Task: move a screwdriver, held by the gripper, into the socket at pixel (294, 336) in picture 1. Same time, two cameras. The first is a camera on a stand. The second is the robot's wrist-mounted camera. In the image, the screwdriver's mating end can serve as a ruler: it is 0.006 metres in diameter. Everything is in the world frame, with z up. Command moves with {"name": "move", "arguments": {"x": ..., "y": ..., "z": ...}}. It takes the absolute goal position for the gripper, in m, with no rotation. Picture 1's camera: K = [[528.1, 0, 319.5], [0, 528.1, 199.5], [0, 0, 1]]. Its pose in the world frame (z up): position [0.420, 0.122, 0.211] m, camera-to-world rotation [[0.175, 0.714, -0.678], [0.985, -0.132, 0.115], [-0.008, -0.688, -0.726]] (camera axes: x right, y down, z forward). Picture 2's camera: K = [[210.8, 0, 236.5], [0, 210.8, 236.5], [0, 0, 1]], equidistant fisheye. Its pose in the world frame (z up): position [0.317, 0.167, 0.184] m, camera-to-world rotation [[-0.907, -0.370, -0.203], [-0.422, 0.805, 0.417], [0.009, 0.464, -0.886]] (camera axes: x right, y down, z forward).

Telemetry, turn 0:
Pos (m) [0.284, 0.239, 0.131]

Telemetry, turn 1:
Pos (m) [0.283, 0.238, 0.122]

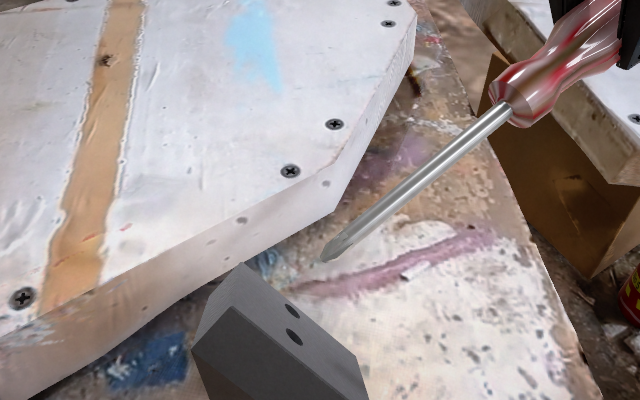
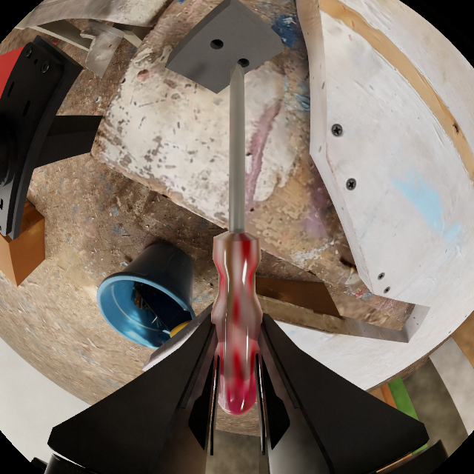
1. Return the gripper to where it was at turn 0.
{"name": "move", "arguments": {"x": 0.284, "y": 0.239, "z": 0.131}}

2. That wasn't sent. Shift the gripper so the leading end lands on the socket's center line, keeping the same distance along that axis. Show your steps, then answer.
Now at [0.283, 0.238, 0.122]
Move by [0.009, 0.005, -0.001]
x: 0.283 + 0.009 = 0.292
y: 0.238 + 0.005 = 0.243
z: 0.122 - 0.001 = 0.121
Answer: {"name": "move", "arguments": {"x": 0.292, "y": 0.243, "z": 0.121}}

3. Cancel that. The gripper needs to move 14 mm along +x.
{"name": "move", "arguments": {"x": 0.297, "y": 0.238, "z": 0.122}}
